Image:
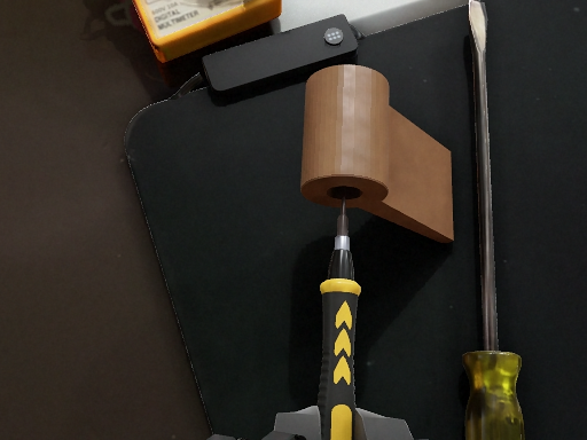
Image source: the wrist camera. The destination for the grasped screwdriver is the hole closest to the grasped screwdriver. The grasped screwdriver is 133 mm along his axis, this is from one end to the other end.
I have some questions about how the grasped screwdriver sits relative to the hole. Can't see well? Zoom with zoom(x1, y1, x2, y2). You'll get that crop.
zoom(270, 160, 390, 280)
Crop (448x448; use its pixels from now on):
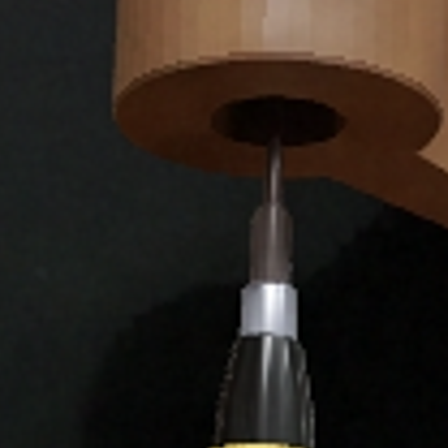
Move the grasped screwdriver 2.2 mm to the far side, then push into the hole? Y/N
No. That move goes the wrong way. Move the grasped screwdriver 2.2 mm to the near side. Then slide it straight in.
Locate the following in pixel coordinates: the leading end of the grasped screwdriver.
(275, 131)
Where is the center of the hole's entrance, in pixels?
(277, 122)
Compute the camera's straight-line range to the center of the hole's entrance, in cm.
24.1 cm
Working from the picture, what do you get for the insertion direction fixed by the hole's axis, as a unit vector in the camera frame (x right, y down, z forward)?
[0.05, -0.94, 0.32]
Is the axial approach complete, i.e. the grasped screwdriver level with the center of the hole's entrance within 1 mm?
Yes
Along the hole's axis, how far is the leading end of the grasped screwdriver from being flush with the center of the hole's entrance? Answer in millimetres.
0.2 mm
